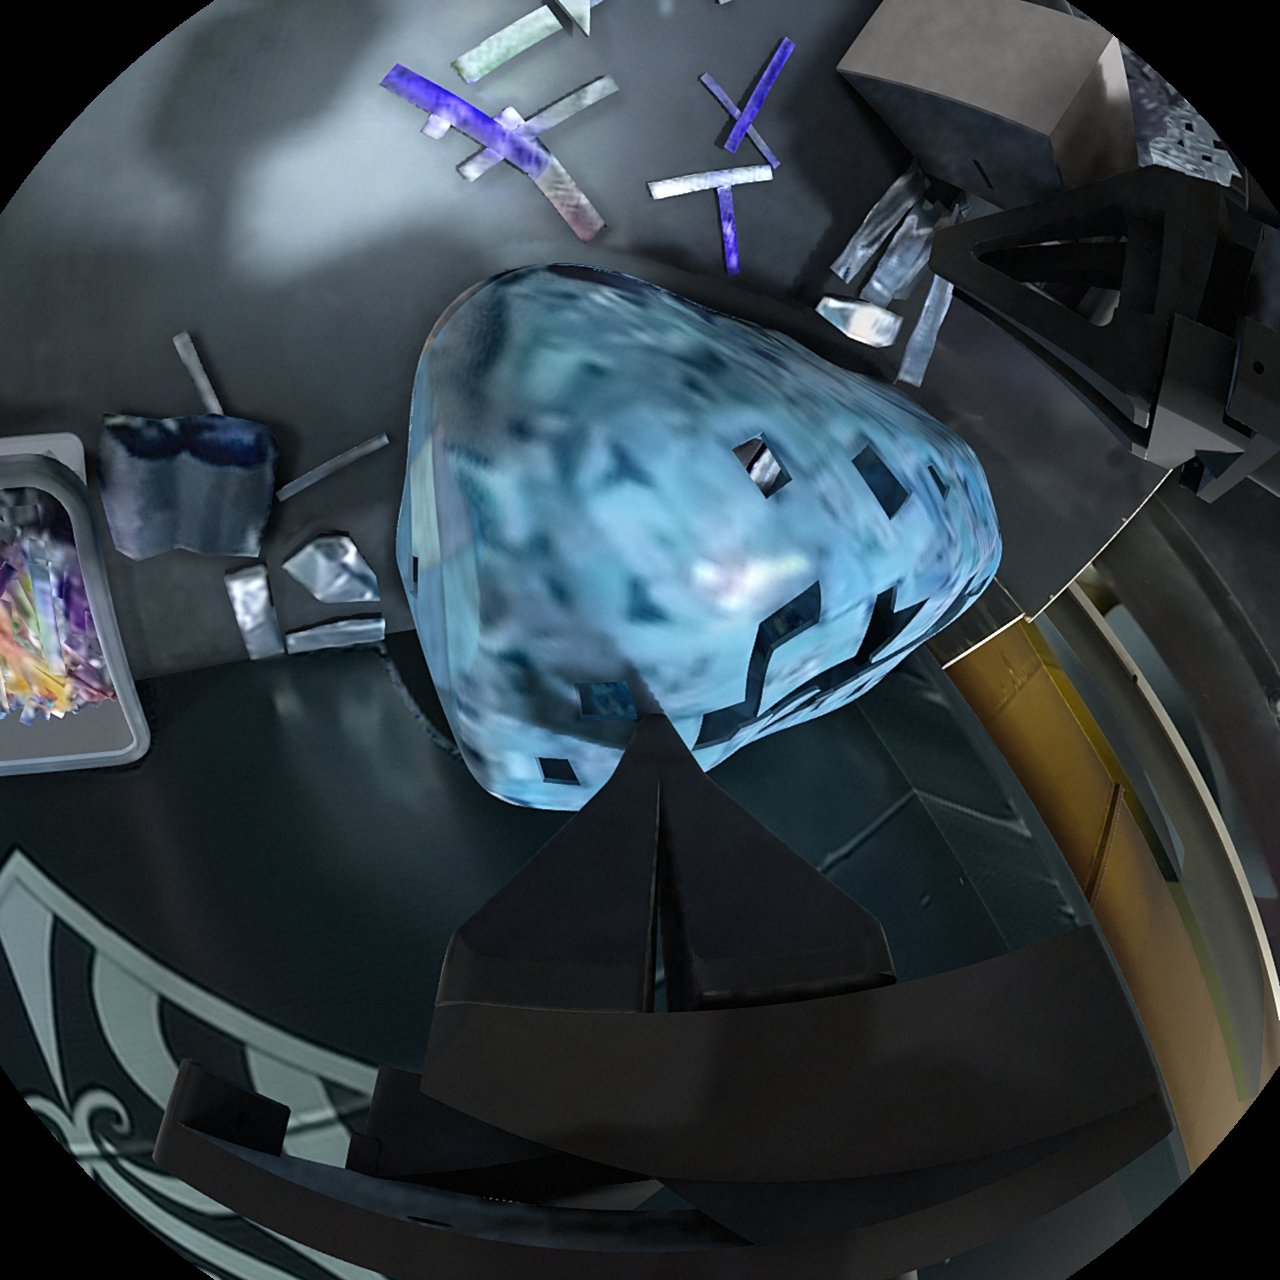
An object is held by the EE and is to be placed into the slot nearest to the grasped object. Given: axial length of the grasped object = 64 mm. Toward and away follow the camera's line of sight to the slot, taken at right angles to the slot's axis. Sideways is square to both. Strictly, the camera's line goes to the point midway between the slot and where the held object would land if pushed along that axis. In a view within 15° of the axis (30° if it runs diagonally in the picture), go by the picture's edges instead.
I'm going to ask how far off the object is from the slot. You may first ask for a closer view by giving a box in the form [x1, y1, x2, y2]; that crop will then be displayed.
[800, 70, 1120, 390]
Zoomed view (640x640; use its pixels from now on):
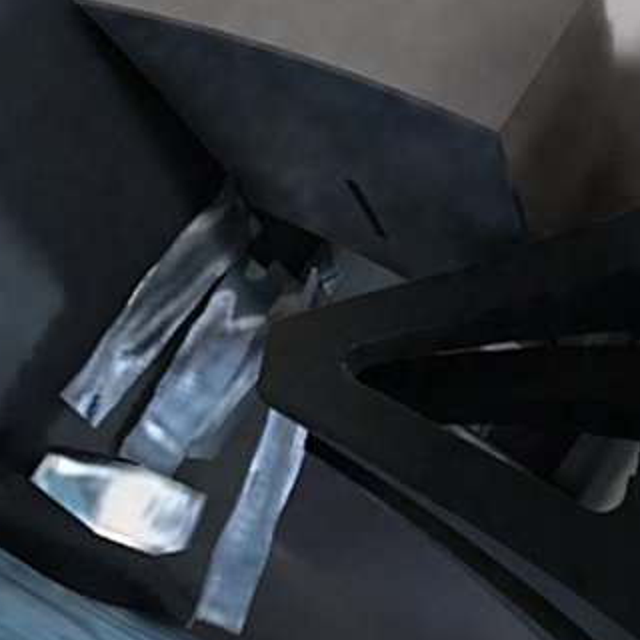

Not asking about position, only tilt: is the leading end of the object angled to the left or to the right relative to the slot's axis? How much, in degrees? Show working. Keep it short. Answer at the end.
Leading end at (329, 293)
50 mm back along its center line: (243, 555)
If it were straight, that would be at (174, 519)
The difference has a component of 75.3 px to the right
At about 6.36 px/mm, that's 75.3 / 6.36 = 11.8 mm
Its rear end leans asin(11.8 / 50) = 14° that way, so its leading end points to the left
=> Left, 14°

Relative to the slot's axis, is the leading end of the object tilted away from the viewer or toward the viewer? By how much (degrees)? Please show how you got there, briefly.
If it were straight, the object would be seen about 74° from end-on
It's seen about 65° from end-on
Its rear end leans 74 - 65 = 9° toward the viewer, so its leading end points away from the viewer
=> Away, 9°
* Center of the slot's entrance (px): (367, 209)
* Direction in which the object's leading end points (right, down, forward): [0.27, -0.82, -0.51]
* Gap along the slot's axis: 17.7 mm
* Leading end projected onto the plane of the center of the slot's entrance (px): (380, 219)
